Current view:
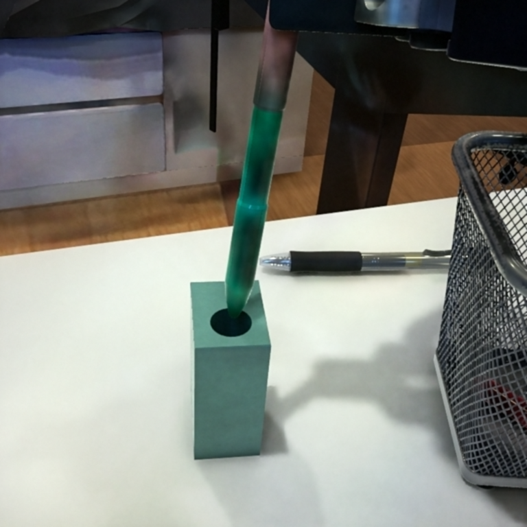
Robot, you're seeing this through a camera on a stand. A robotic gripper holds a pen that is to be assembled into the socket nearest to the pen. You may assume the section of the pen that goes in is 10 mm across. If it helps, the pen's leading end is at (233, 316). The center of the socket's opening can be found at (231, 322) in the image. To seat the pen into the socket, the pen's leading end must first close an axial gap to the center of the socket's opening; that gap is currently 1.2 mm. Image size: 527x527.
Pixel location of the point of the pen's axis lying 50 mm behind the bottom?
(256, 179)
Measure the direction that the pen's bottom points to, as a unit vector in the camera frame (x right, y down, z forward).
[-0.16, 0.89, 0.42]
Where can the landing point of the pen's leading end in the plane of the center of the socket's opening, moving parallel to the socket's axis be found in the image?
(233, 318)
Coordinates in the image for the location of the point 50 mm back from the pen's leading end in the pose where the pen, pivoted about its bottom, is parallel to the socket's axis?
(240, 193)
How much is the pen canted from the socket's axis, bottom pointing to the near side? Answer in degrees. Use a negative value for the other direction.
13
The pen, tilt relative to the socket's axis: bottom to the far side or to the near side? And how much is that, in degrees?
near side, 13°
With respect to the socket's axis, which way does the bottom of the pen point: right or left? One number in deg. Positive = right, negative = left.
-6
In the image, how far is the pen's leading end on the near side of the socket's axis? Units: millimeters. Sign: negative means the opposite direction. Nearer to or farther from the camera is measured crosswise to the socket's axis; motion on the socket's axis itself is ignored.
-1.7
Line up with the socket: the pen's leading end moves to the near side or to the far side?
near side
